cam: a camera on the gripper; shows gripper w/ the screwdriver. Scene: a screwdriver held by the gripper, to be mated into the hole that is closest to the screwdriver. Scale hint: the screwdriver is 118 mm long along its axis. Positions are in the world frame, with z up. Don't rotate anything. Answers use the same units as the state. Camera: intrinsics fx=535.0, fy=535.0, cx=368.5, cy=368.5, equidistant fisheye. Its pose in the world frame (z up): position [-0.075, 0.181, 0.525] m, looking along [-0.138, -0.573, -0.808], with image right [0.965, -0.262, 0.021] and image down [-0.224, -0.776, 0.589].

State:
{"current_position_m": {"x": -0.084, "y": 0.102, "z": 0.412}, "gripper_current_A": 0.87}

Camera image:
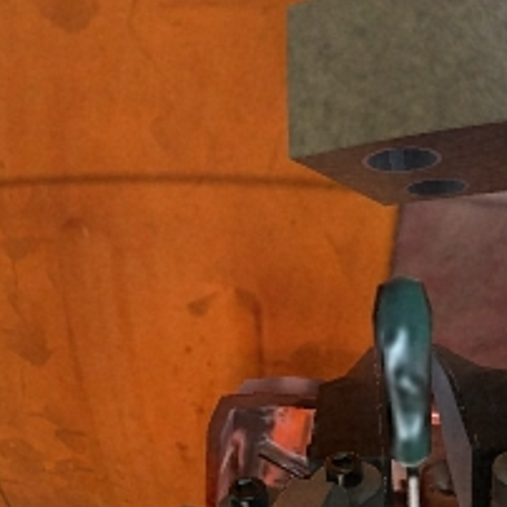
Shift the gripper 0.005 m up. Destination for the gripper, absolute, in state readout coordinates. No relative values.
{"x": -0.084, "y": 0.102, "z": 0.417}
